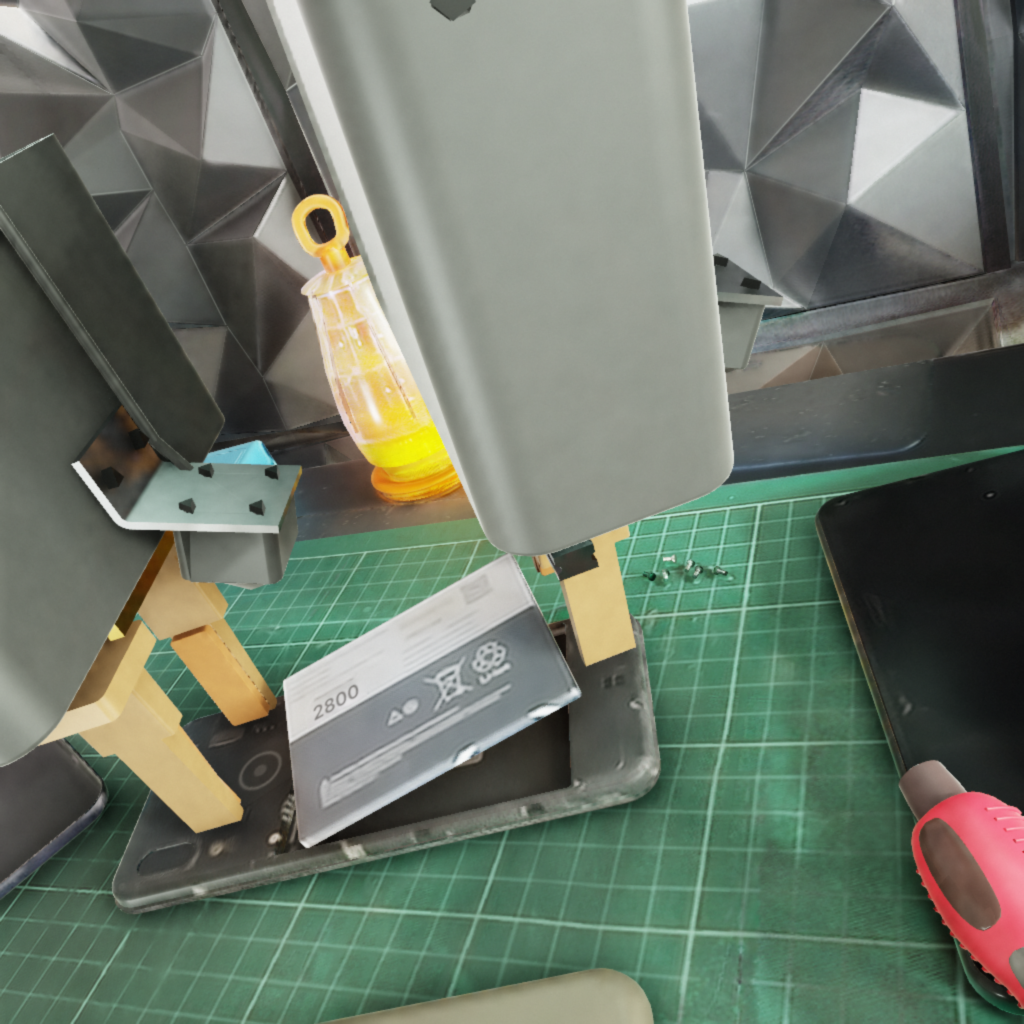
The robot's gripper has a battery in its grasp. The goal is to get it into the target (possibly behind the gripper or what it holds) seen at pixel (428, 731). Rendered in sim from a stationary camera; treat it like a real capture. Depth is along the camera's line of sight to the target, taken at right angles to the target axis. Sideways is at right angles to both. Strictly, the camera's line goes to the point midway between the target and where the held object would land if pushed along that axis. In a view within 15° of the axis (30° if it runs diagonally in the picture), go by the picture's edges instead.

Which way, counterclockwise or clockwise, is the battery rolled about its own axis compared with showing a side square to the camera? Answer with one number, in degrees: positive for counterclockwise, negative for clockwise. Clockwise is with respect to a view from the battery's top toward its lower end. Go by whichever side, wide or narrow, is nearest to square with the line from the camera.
-17

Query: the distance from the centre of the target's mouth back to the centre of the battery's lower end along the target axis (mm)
16.0

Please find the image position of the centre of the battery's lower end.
(421, 691)

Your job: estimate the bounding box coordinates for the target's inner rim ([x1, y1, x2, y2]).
[271, 621, 572, 856]

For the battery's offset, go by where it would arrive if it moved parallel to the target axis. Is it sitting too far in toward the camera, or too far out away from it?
Too far in toward the camera

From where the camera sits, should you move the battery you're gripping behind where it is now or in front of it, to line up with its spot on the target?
Behind

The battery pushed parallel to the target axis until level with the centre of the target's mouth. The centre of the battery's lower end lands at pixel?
(444, 733)

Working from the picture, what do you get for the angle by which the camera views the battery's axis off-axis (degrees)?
49

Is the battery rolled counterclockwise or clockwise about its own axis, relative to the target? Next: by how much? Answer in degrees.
14 degrees counterclockwise

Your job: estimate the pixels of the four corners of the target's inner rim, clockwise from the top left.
(316, 688), (565, 621), (572, 786), (271, 856)

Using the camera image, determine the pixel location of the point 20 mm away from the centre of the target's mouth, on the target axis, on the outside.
(399, 679)

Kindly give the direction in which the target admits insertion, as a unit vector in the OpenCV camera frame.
[0.34, 0.79, 0.50]

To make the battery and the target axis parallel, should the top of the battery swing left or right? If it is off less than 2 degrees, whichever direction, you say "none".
right

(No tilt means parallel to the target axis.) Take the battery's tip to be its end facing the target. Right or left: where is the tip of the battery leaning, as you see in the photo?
right

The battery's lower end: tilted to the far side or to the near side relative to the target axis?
far side

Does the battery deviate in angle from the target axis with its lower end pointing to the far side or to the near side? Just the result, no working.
far side

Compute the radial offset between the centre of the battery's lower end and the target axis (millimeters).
5.5
